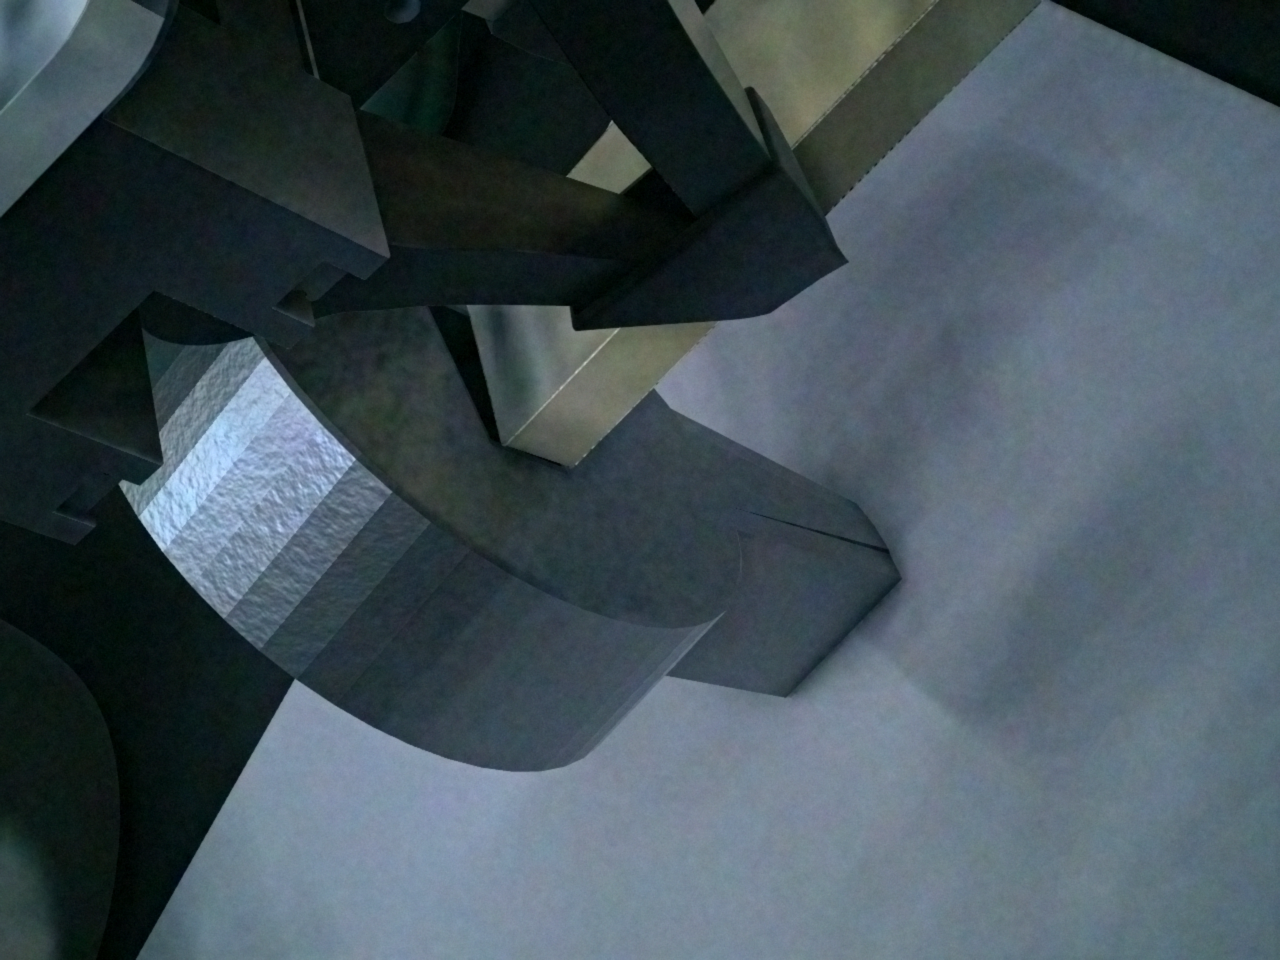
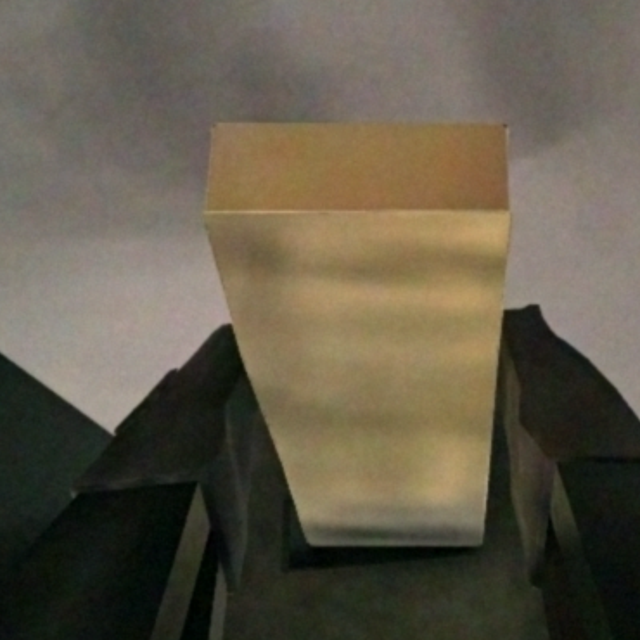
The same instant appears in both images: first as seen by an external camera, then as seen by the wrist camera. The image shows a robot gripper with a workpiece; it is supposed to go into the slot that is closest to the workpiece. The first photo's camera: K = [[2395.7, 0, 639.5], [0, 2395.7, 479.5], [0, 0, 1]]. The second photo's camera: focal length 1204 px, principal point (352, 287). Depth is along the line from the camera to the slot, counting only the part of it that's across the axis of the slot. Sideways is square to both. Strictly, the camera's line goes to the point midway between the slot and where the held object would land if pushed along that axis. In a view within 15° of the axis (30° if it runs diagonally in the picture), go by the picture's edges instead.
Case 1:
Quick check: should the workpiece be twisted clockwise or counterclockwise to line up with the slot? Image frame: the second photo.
counterclockwise
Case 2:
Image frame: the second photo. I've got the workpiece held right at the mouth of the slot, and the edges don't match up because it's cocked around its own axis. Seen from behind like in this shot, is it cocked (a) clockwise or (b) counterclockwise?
a
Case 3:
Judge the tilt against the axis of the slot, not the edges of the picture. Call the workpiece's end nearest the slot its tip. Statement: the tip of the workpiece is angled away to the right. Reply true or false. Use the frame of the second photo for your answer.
false
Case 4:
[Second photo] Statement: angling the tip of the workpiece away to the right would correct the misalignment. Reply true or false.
true
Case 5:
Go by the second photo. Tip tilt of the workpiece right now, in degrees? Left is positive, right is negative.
+7°
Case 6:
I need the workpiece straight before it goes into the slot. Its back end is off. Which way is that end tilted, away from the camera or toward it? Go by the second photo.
Toward the camera.
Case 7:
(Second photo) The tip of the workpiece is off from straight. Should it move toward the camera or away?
toward
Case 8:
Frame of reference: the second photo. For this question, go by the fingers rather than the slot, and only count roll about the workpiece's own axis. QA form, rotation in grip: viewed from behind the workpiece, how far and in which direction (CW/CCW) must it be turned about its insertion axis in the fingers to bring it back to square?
2° CCW
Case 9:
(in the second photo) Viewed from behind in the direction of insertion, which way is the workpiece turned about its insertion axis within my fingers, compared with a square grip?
Clockwise
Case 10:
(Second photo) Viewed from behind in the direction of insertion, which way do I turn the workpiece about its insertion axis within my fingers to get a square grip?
Anticlockwise
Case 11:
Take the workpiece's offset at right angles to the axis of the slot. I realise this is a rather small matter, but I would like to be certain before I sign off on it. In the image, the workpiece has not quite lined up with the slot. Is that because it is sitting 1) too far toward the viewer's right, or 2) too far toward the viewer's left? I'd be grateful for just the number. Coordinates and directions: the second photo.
1
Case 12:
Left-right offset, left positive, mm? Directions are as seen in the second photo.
-3 mm
